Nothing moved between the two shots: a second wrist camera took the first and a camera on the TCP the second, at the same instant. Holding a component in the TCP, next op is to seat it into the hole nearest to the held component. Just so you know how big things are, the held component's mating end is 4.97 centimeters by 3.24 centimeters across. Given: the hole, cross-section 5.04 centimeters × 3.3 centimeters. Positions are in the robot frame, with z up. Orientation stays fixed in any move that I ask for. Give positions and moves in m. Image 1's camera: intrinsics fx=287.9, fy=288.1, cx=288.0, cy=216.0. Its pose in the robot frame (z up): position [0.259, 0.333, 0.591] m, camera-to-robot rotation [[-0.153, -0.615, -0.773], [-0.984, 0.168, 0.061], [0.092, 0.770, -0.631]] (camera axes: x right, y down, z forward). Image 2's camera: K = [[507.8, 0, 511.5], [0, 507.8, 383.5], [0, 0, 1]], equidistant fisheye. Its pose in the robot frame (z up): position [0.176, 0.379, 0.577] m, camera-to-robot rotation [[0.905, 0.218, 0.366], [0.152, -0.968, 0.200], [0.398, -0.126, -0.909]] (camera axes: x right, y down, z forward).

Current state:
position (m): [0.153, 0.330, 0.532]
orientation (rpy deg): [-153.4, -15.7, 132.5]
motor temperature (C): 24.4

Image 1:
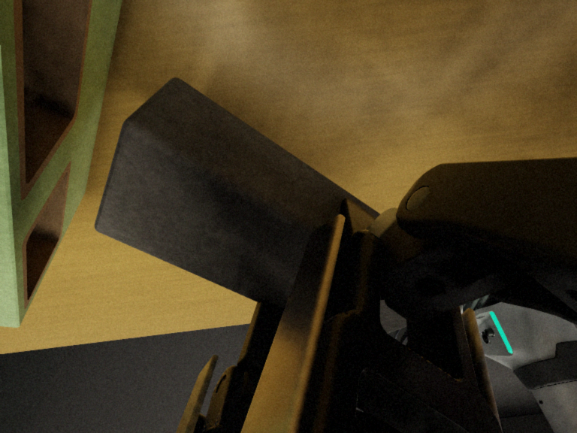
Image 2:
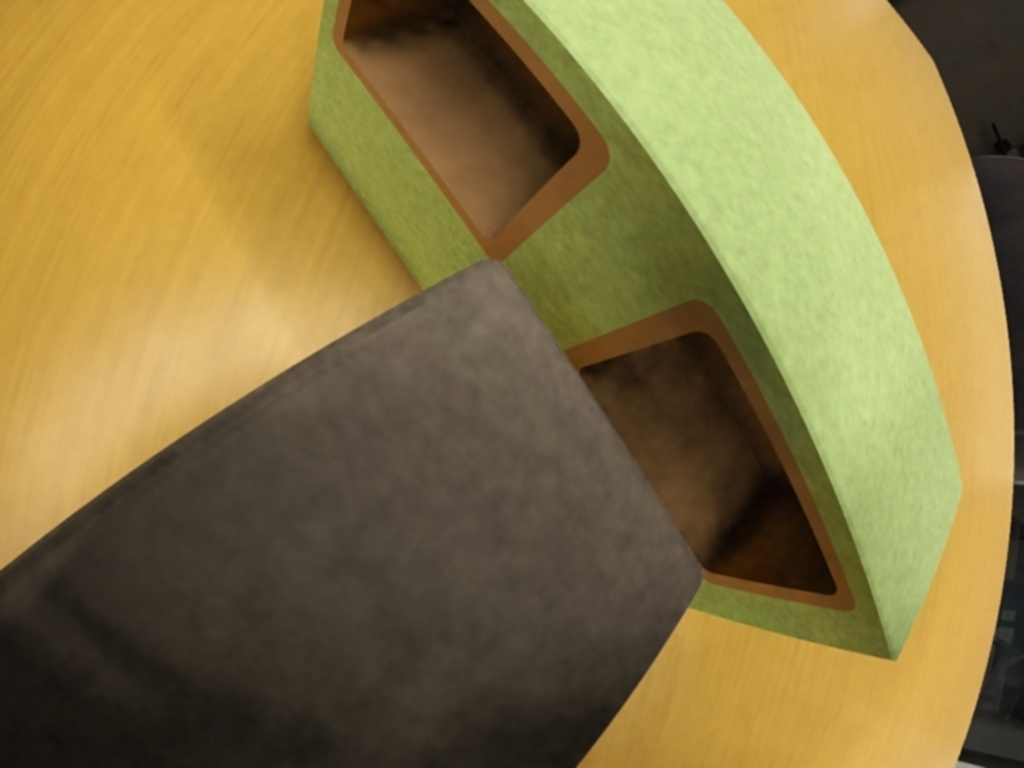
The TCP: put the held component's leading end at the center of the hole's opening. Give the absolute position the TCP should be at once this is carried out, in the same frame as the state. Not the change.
[0.182, 0.329, 0.537]

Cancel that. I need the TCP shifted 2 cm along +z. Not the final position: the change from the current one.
[0.000, 0.000, 0.020]

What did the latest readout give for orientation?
[-153.4, -15.7, 132.5]
